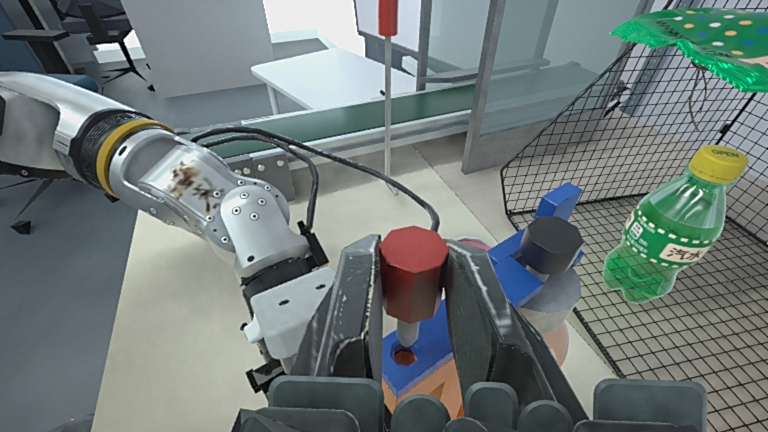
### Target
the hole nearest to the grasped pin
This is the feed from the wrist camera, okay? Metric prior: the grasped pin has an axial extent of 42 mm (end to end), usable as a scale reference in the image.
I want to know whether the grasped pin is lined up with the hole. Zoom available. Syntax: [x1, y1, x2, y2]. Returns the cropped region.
[360, 270, 480, 390]
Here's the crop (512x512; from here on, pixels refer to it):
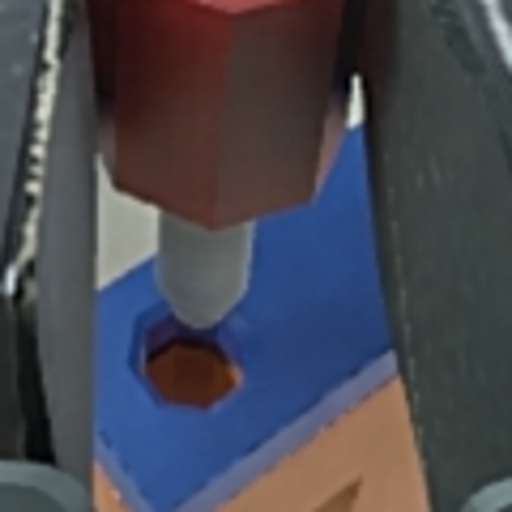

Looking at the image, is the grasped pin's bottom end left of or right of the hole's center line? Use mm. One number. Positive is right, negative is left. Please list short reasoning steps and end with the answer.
Leading end at (198, 305), hole at (192, 352)
Gap along the axis ≈ 7.7 mm
Pushed straight in, it lands at (195, 353)
Its miss has a component of 2.3 px right
Scale that way ≈ 12.39 px/mm
Offset = 2.3 / 12.39 = 0.2 mm
Answer: +0.2

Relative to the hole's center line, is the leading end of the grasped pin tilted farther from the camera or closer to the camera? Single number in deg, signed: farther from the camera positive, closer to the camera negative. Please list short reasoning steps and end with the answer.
If it were straight, the grasped pin would be seen about 29° from end-on
It's seen about 34° from end-on
Its upper end leans 34 - 29 = 5° farther from the camera, so its leading end points closer to the camera
Answer: -5
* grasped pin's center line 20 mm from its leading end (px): (212, 136)
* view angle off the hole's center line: 27°
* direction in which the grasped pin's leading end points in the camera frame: [-0.01, 0.80, 0.60]
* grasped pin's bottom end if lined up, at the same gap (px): (196, 304)
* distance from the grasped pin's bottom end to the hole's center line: 0.2 mm
